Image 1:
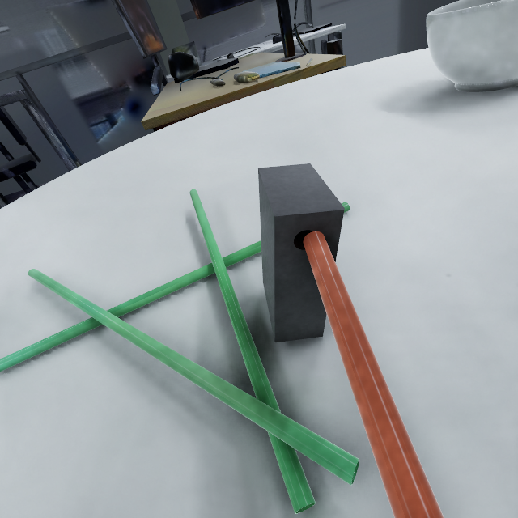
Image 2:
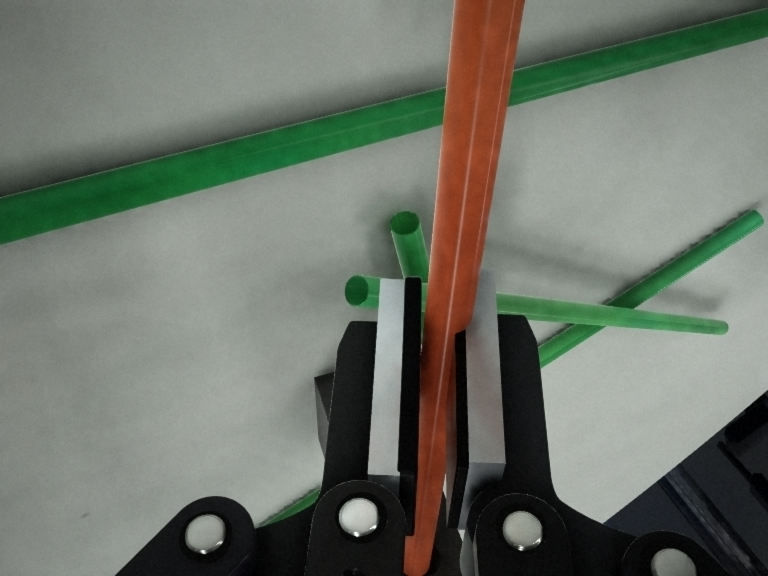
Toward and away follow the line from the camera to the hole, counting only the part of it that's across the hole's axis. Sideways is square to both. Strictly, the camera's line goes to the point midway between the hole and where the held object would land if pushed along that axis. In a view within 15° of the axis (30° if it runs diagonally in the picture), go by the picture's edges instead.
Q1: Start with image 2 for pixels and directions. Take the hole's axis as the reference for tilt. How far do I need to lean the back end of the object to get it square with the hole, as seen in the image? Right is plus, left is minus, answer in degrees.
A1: 2°
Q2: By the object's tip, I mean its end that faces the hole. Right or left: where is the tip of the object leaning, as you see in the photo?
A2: right
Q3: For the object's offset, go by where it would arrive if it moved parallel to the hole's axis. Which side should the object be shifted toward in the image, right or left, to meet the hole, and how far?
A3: Right, 2.1 mm
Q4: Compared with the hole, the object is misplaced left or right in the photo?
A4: Left
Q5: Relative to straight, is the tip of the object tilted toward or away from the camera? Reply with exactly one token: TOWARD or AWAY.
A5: TOWARD
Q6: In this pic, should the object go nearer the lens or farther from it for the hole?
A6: Farther
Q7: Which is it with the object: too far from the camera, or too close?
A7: Too close to the camera, 1.7 mm.
